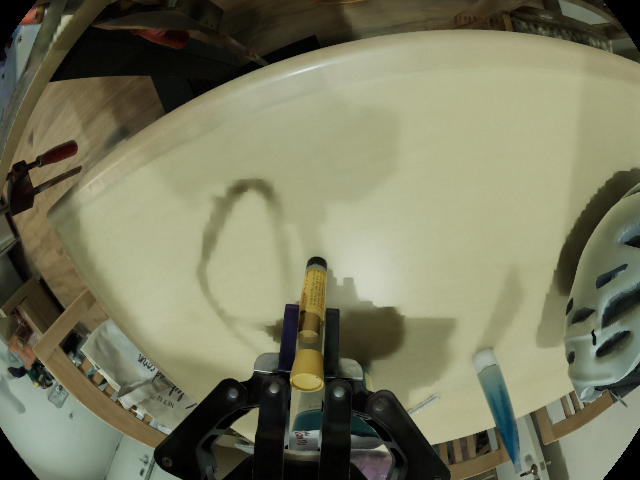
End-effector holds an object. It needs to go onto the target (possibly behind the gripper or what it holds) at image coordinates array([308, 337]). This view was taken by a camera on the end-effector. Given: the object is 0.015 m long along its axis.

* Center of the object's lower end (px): (308, 358)
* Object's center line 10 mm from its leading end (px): (307, 374)
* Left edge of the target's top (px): (296, 335)
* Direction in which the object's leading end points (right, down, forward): [0.03, -0.40, 0.92]
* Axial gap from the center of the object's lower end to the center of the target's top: 13 mm
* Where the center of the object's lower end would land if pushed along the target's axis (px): (311, 337)
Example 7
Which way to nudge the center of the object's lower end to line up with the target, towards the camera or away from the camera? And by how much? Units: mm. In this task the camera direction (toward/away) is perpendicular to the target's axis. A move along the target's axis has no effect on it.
0 mm
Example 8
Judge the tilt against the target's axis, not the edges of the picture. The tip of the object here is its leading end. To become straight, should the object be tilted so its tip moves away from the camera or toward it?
It should be tilted so its tip moves toward the camera.
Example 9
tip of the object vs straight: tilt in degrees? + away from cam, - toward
+7°
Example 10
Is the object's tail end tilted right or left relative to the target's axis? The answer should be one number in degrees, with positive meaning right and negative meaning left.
1
